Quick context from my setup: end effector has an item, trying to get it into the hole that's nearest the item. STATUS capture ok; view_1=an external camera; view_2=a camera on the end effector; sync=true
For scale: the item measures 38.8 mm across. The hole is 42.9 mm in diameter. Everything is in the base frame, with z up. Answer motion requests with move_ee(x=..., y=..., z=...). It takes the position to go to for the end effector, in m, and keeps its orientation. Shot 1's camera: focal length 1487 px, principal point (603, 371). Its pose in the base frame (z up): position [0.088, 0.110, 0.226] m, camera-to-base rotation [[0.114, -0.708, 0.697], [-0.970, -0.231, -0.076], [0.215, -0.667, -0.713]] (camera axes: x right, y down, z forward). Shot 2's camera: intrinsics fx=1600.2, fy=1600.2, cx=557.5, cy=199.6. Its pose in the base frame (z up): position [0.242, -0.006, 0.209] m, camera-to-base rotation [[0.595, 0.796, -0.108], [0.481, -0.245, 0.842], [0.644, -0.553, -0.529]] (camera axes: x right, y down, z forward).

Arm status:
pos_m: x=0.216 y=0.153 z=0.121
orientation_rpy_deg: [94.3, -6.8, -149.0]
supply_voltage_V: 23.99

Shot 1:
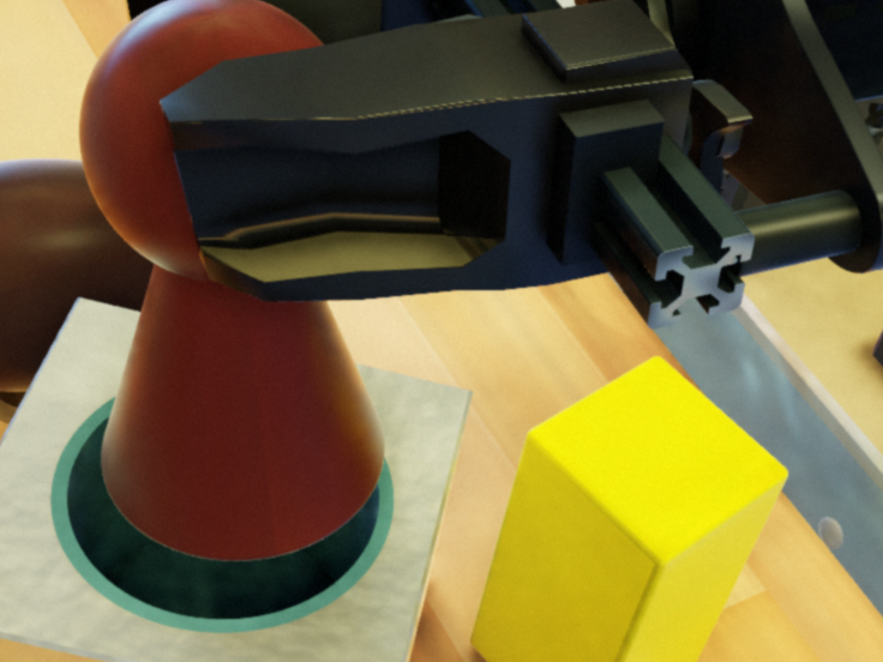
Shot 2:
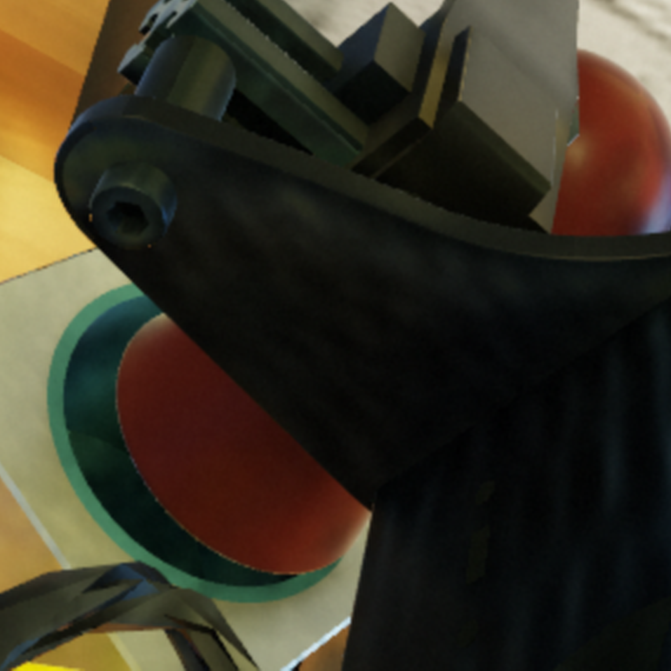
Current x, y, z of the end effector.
x=0.216 y=0.153 z=0.121
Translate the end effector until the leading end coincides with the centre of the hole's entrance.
move_ee(x=0.213, y=0.154, z=0.116)
